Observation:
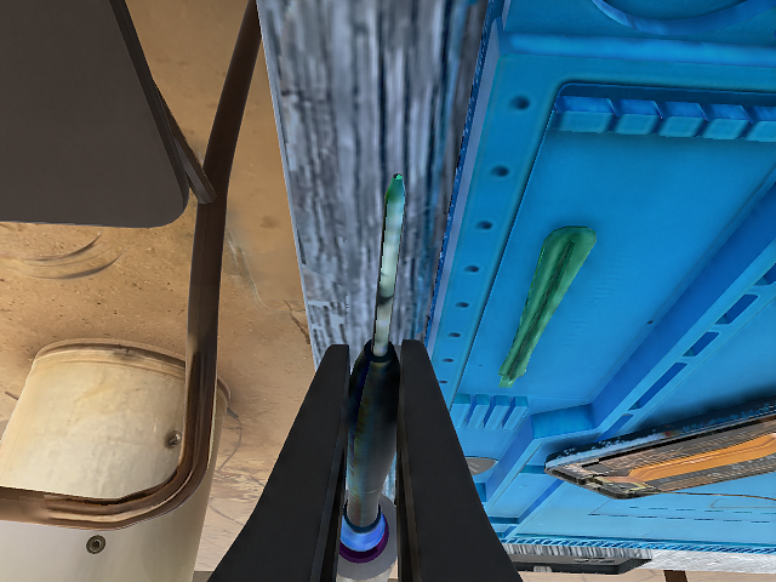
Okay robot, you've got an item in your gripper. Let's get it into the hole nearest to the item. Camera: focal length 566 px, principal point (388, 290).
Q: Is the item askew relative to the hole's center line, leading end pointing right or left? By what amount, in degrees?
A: 0°
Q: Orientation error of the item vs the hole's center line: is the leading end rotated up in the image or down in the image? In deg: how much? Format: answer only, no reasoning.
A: 6° down
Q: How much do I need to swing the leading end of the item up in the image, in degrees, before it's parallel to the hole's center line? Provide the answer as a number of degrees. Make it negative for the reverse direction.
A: +6
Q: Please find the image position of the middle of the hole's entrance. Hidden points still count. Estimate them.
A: (360, 531)
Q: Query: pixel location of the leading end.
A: (360, 527)
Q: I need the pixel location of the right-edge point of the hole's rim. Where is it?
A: (385, 532)
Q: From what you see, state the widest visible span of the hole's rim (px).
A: 53
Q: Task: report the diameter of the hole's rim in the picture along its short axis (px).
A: 49
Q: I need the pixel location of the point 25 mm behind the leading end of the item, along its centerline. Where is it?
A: (364, 492)
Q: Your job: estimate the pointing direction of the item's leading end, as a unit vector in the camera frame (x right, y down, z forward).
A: [-0.07, 0.64, 0.77]
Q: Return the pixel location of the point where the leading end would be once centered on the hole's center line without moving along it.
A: (360, 525)
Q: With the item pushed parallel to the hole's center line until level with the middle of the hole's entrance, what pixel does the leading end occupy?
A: (360, 532)
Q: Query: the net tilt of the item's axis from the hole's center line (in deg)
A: 6
